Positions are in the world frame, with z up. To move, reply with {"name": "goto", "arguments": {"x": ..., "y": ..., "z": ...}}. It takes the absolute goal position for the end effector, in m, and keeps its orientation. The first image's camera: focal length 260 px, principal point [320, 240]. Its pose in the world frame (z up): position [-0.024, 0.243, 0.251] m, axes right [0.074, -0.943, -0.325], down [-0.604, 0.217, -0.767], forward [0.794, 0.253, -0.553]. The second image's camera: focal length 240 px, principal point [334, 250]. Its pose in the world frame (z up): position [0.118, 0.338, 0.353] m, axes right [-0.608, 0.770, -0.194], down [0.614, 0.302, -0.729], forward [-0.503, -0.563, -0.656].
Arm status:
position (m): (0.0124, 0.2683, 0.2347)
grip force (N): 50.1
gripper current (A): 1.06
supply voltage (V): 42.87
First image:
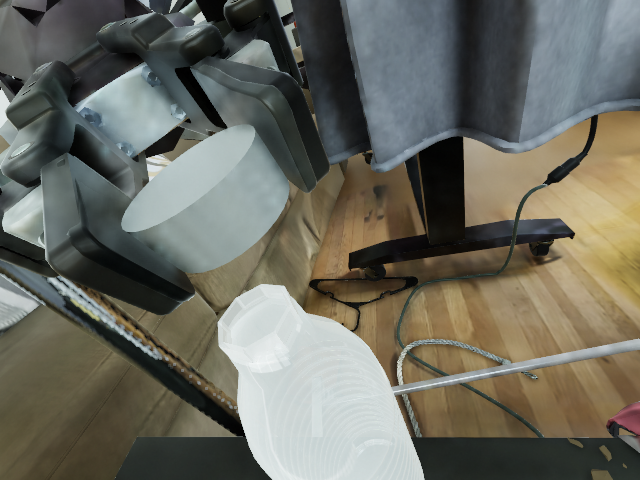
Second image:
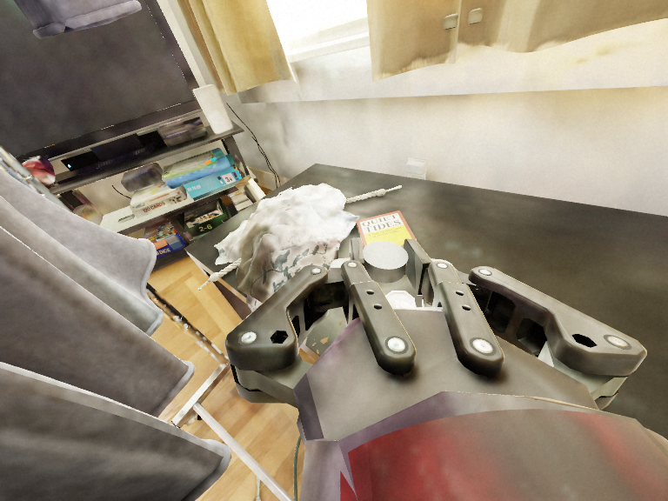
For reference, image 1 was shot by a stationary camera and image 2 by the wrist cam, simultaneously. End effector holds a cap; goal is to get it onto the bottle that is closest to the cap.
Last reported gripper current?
1.06 A
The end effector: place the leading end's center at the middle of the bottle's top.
{"name": "goto", "arguments": {"x": 0.0126, "y": 0.2798, "z": 0.2021}}
